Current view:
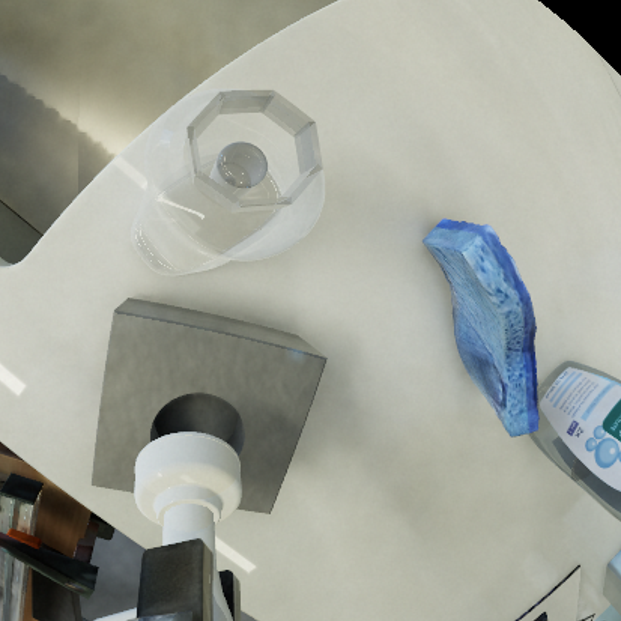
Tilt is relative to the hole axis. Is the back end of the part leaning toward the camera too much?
No

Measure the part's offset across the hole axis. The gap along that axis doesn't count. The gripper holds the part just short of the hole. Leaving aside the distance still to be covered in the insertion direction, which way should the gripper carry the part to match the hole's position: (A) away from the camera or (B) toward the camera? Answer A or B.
B

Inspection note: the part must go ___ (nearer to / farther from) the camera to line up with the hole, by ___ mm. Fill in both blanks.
Nearer to, 2.3 mm

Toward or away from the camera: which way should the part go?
Toward the camera

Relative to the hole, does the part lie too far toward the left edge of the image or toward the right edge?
It lies too far toward the left edge.

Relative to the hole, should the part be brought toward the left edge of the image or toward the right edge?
It should be brought toward the right edge.

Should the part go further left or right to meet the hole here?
right
